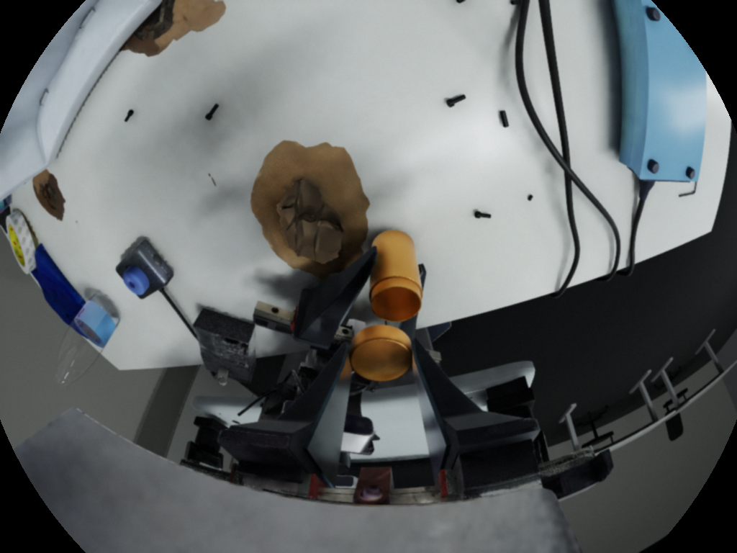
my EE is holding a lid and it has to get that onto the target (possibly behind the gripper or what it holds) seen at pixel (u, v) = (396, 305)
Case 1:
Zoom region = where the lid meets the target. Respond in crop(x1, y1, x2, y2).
crop(300, 240, 460, 400)
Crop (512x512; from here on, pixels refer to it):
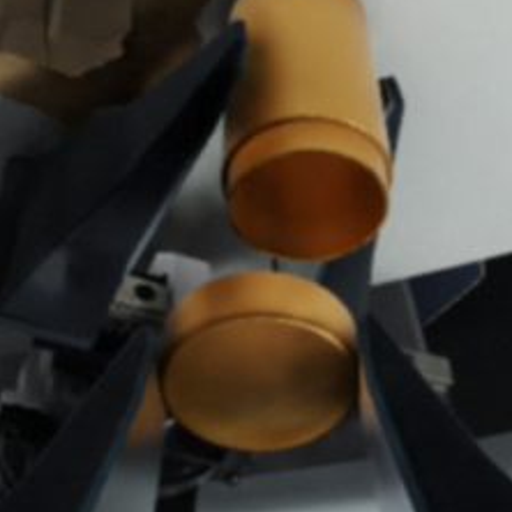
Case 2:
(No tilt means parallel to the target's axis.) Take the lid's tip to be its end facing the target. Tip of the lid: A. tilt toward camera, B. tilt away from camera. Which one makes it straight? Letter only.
A
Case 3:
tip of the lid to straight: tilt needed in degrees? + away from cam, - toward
-12°
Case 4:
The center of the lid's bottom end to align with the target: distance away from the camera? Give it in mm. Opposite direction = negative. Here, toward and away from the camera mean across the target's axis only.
-4.8
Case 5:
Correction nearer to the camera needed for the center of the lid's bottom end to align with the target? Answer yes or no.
yes
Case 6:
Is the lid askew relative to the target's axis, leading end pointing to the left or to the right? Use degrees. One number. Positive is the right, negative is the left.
-1
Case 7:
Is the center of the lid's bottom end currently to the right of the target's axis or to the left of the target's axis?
left
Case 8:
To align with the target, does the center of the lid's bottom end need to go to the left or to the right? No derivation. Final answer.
right
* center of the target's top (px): (308, 209)
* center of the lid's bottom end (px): (259, 346)
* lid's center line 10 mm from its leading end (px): (259, 388)
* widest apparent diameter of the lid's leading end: 196 px
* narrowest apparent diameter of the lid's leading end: 141 px
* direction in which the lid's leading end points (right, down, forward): [0.04, -0.47, 0.88]
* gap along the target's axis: 27.7 mm
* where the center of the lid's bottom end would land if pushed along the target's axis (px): (260, 227)
